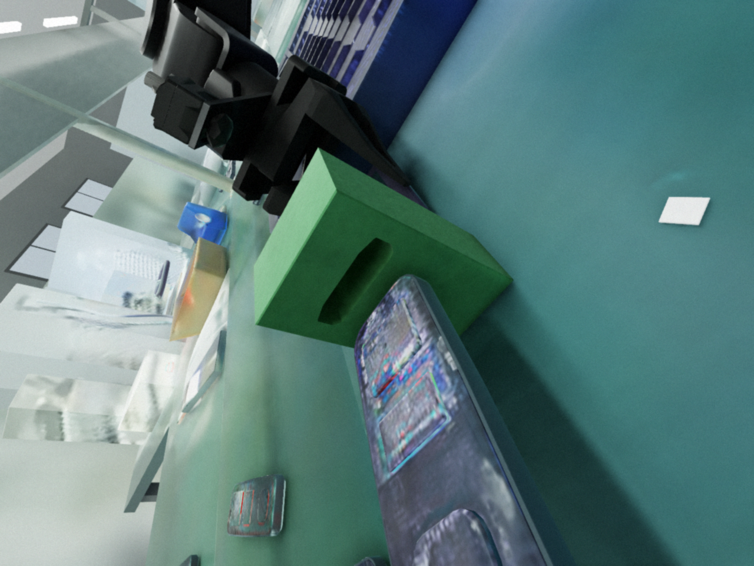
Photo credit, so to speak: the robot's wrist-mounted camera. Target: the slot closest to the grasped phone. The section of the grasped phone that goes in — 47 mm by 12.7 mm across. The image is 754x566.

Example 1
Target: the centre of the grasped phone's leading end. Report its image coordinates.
(385, 307)
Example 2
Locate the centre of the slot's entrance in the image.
(354, 285)
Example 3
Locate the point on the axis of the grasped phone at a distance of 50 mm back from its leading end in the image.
(417, 404)
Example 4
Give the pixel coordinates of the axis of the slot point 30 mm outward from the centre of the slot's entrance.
(371, 336)
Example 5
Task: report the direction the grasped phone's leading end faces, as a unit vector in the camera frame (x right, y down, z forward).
[-0.18, -0.58, 0.79]
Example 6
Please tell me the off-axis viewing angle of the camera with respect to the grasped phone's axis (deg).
41.5 degrees
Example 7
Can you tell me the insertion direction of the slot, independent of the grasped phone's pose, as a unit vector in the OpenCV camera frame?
[-0.27, -0.62, 0.74]
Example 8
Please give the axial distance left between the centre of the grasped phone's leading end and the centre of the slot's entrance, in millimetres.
7.9 mm
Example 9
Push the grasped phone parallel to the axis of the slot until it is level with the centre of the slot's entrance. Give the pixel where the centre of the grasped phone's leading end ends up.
(380, 295)
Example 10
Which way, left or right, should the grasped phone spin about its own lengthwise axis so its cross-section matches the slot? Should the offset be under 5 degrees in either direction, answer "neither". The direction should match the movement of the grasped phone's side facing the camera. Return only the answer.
neither
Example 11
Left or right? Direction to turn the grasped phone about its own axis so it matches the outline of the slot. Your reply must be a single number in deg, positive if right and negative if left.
+0.8
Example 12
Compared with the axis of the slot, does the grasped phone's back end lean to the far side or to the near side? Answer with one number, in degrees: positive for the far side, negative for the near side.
-4.9
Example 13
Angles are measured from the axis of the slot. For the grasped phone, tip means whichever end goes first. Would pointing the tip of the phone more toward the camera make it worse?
No
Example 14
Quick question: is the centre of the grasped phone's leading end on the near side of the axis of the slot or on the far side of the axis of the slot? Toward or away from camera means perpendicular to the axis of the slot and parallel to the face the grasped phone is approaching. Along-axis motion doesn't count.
Far side
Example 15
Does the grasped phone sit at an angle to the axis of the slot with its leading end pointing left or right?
Right
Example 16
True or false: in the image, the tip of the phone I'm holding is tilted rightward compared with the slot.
True
